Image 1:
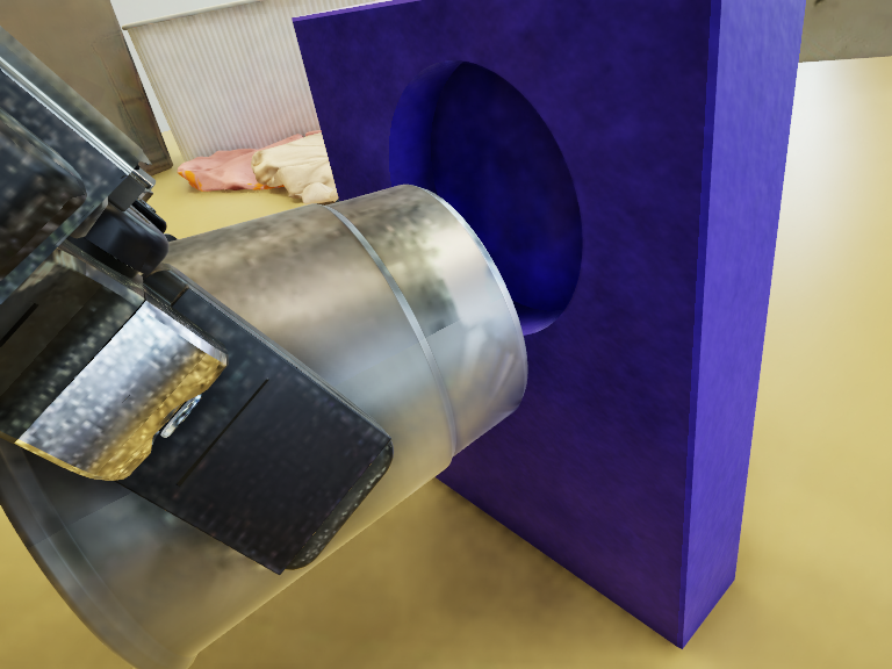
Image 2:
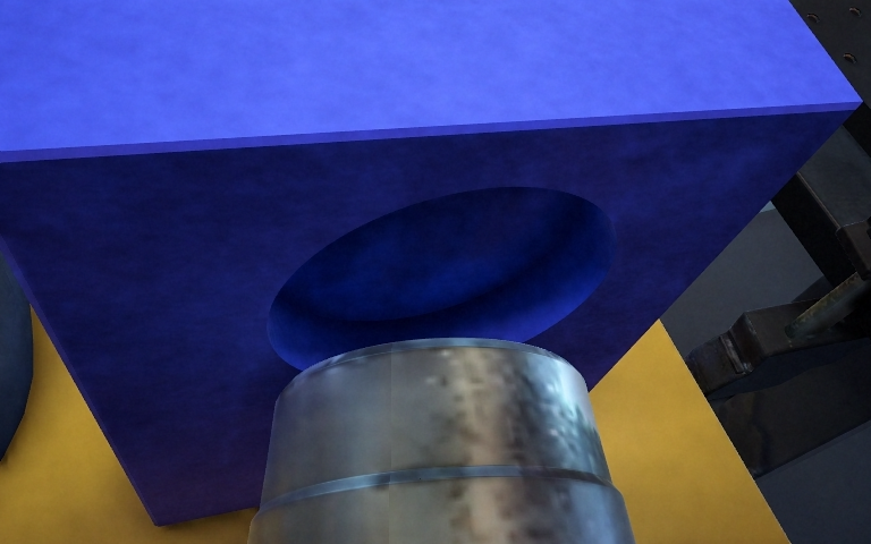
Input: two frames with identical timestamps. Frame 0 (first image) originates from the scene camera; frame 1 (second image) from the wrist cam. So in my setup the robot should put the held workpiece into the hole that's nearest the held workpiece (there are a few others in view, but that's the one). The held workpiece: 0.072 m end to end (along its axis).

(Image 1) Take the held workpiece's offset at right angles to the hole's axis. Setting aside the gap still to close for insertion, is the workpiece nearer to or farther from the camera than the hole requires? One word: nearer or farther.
farther
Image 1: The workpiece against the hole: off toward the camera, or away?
away
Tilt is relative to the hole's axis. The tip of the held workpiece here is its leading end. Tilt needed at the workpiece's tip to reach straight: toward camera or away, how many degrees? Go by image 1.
Away, 11°
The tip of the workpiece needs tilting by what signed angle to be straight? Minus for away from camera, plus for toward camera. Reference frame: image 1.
-11°
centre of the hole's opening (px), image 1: [473, 211]
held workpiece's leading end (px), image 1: [455, 301]
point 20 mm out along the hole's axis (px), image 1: [390, 249]
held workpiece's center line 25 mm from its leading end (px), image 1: [345, 359]
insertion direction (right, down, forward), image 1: [0.74, -0.44, 0.51]
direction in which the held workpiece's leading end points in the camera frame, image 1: [0.83, -0.45, 0.34]
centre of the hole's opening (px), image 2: [446, 302]
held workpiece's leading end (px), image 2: [430, 393]
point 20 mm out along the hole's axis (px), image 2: [485, 433]
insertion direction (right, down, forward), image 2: [-0.25, -0.84, 0.48]
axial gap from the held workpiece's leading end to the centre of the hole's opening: 7.1 mm
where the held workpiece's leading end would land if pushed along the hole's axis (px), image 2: [419, 353]
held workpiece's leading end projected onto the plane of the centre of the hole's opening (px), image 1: [480, 287]
